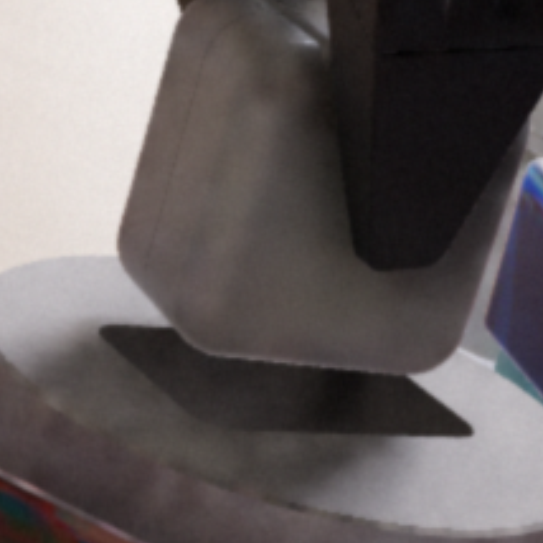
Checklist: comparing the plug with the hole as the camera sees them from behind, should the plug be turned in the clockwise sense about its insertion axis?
No
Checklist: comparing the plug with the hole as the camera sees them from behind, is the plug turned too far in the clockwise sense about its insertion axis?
Yes
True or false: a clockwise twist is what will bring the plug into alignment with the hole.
False
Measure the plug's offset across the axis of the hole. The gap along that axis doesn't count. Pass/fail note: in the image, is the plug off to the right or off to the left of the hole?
Off to the left
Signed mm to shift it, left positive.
-3.3 mm
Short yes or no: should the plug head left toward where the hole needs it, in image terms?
No
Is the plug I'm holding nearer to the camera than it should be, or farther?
It's farther than it should be.
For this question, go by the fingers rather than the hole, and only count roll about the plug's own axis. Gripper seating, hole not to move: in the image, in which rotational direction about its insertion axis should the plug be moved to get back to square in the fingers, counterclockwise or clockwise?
Counterclockwise
